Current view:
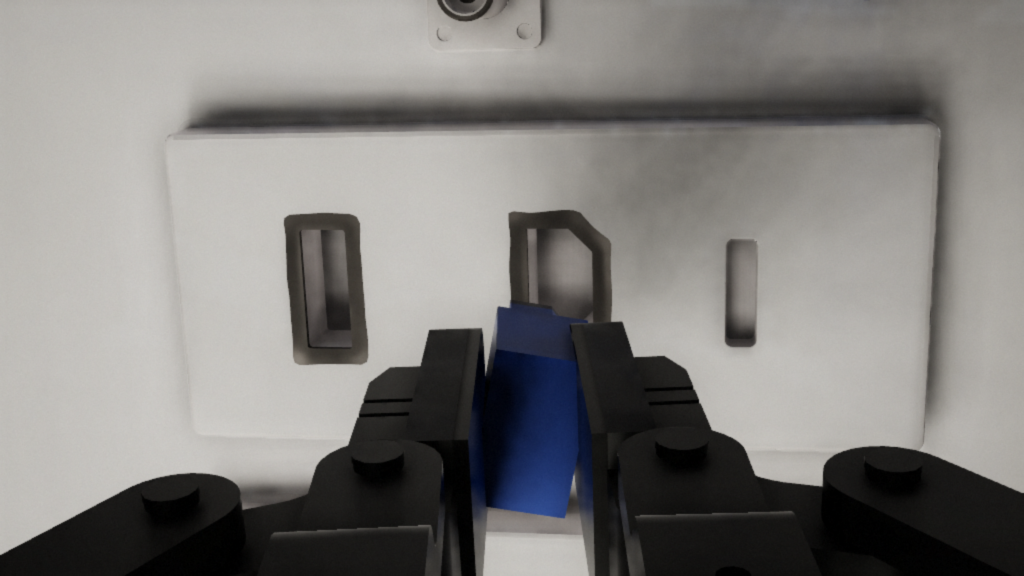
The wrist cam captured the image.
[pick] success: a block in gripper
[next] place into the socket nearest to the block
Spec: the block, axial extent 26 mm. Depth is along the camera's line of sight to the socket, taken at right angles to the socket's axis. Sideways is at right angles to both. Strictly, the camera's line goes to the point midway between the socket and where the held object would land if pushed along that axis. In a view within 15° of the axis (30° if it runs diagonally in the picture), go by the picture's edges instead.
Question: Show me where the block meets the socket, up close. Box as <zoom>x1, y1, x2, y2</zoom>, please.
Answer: <zoom>370, 110, 720, 460</zoom>
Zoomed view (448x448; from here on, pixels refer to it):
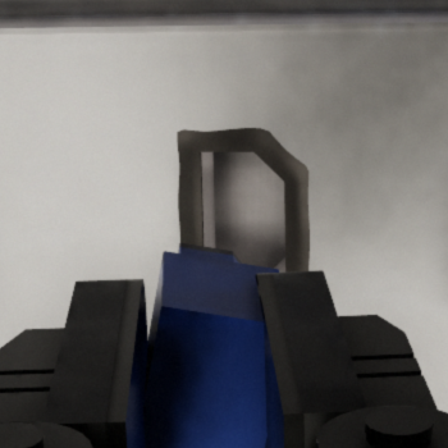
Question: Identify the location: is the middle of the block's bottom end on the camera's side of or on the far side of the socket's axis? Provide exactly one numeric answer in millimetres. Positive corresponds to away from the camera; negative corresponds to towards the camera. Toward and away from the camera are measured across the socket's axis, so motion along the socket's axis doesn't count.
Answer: +7
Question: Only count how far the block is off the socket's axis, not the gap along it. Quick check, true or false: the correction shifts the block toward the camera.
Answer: True
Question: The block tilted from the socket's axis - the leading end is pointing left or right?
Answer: left
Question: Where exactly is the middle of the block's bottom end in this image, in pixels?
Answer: (203, 317)
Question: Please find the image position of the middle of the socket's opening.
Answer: (243, 228)
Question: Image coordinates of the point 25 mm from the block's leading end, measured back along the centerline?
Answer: (206, 411)
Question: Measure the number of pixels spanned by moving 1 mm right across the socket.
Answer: 8.4
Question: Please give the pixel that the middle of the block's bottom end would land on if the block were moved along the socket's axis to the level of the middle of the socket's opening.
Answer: (220, 278)
